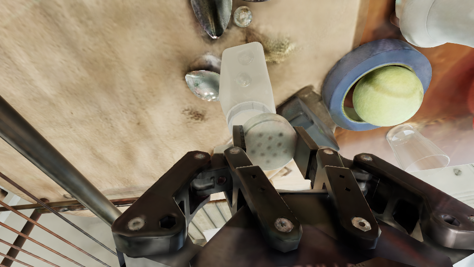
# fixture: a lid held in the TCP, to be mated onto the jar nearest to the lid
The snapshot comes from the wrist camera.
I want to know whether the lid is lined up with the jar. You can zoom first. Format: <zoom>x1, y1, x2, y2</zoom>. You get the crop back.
<zoom>220, 80, 340, 200</zoom>
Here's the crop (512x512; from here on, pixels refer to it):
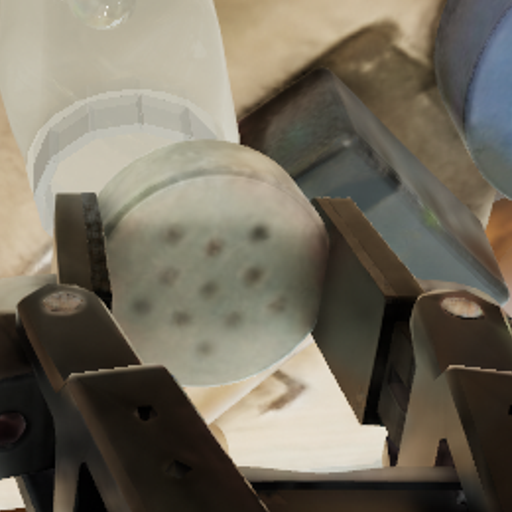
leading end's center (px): (194, 245)
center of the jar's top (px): (130, 199)
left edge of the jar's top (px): (34, 211)
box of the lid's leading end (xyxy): [79, 137, 308, 344]
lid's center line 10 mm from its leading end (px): (204, 270)
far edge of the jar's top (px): (140, 265)
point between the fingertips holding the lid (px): (197, 247)
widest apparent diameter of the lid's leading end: 233 px
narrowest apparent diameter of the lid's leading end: 203 px
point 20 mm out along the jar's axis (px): (138, 281)
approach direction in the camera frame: [-0.02, -0.70, 0.71]
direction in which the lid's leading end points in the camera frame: [-0.06, -0.40, 0.92]
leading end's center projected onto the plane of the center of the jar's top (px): (188, 206)
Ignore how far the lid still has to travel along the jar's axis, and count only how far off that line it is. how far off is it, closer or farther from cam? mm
farther, 3.6 mm
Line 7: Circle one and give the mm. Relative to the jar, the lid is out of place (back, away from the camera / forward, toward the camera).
Back, away from the camera, 3.6 mm
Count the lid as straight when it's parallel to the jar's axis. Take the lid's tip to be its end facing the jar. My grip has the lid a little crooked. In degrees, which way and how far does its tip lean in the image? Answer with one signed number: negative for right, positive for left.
5.2°
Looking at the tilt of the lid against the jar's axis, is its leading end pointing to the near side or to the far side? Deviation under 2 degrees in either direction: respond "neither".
far side
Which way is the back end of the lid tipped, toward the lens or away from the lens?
Toward the lens
